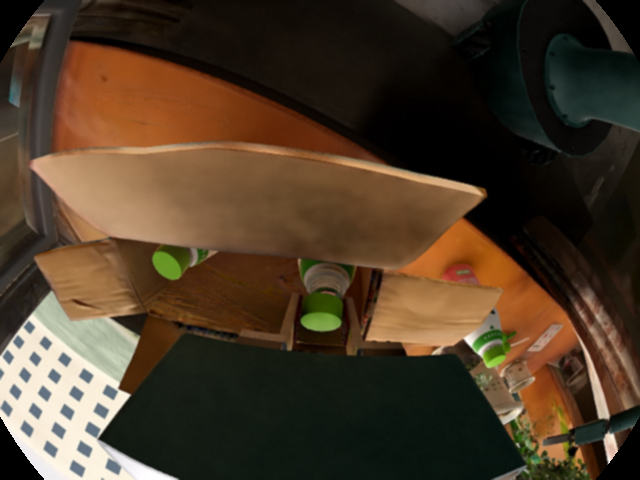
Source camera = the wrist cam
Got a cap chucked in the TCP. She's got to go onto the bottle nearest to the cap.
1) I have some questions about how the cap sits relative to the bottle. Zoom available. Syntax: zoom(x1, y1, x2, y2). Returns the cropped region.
zoom(270, 260, 370, 360)
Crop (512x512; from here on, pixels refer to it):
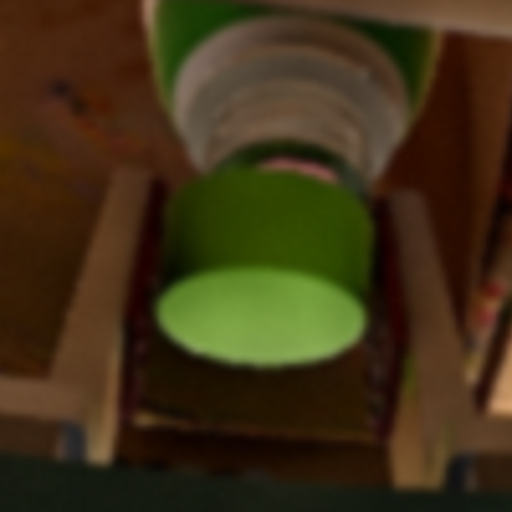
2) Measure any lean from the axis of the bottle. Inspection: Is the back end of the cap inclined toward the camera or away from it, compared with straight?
The back end is inclined 11° away from the camera.
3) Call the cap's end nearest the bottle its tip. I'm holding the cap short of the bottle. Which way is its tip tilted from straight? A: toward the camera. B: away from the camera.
A
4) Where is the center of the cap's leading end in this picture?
(266, 226)
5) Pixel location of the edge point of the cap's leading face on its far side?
(263, 278)
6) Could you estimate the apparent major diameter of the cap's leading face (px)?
211 px
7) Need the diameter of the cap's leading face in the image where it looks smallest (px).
111 px
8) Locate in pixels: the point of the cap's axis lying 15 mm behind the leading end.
(261, 313)
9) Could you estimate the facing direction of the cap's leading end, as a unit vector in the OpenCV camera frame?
[0.05, -0.68, 0.73]
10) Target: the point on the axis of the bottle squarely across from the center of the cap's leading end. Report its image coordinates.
(284, 225)
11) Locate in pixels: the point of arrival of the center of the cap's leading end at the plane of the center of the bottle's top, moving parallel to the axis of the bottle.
(268, 200)
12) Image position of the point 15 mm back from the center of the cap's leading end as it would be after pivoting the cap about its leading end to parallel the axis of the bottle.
(261, 301)
